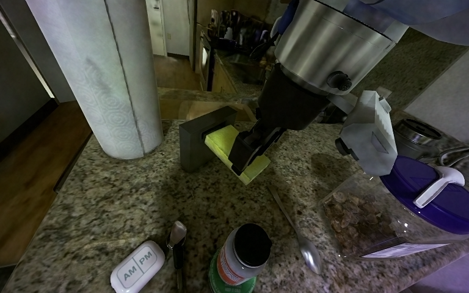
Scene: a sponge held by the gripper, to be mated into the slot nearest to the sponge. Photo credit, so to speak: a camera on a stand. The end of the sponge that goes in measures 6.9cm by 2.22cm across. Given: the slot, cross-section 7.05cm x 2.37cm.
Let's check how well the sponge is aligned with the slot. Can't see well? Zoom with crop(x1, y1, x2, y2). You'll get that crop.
crop(140, 90, 270, 220)
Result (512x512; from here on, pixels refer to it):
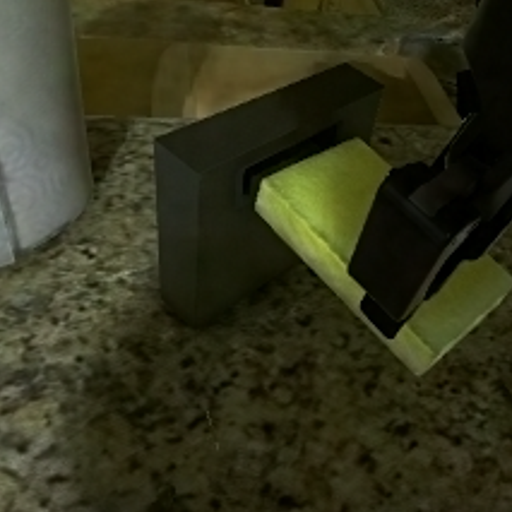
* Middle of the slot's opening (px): (292, 162)
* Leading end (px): (306, 169)
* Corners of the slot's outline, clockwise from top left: (244, 169), (338, 122), (331, 155), (241, 205)
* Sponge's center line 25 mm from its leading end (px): (339, 200)
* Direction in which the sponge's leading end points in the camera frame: [-0.69, -0.66, 0.29]
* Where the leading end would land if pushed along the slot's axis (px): (286, 154)
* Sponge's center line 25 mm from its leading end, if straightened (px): (342, 194)
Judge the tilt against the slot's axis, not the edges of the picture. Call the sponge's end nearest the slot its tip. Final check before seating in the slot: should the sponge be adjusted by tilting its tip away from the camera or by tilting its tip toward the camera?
It should be adjusted by tilting its tip 4° away from the camera.
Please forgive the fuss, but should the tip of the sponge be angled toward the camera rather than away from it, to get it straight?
No
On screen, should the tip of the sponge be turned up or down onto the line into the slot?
down
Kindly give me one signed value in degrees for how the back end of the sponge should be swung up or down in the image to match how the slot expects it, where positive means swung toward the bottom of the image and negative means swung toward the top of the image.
-8°
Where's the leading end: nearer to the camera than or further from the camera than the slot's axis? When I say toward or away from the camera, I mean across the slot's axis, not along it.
Nearer
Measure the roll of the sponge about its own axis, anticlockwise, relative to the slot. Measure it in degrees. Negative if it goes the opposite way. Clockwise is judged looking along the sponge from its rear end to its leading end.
0
